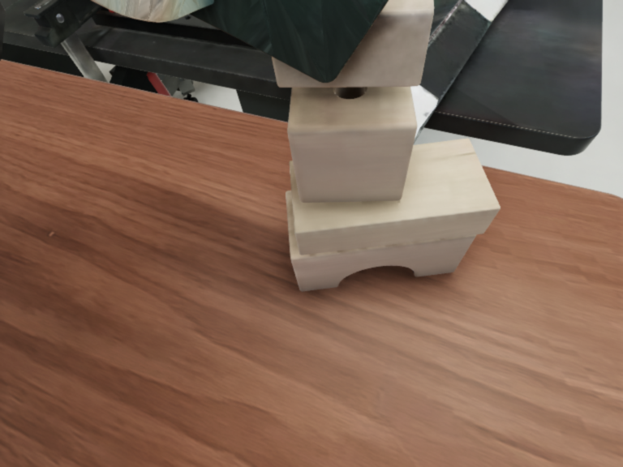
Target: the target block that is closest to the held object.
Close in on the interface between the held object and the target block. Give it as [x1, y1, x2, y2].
[250, 0, 480, 230]
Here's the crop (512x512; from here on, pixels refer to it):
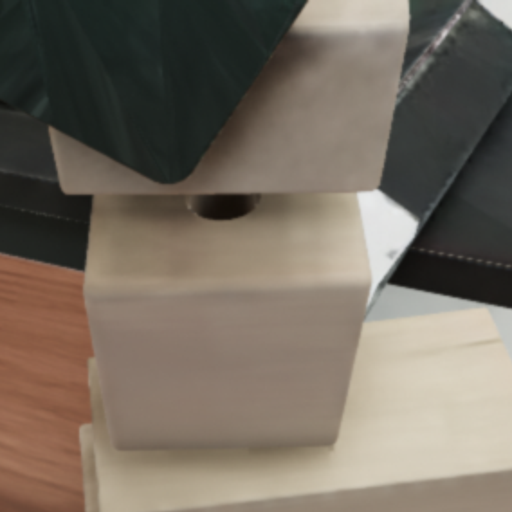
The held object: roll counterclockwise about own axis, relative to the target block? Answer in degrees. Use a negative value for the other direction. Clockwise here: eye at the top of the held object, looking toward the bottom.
-4.3
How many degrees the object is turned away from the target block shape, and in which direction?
4.3° clockwise
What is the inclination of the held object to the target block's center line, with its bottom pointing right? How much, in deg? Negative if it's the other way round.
+0.1
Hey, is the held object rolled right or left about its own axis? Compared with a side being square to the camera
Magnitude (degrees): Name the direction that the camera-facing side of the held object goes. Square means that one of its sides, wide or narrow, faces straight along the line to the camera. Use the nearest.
2.7° left
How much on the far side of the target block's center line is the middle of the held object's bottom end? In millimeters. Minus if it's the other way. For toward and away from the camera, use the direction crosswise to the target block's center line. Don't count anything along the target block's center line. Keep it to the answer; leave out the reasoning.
0
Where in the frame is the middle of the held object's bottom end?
x=225, y=102
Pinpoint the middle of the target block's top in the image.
x=222, y=195
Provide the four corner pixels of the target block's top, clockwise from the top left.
x=97, y=127, x=346, y=111, x=377, y=279, x=79, y=292
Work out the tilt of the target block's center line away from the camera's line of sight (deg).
53.9
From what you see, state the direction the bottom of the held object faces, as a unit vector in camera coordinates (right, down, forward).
[0.09, 0.51, 0.85]
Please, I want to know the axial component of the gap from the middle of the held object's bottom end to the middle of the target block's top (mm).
11
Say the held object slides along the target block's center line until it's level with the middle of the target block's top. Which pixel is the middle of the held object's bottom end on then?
x=224, y=198
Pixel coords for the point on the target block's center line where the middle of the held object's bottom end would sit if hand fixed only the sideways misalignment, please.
x=223, y=99
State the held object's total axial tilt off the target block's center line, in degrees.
0.4
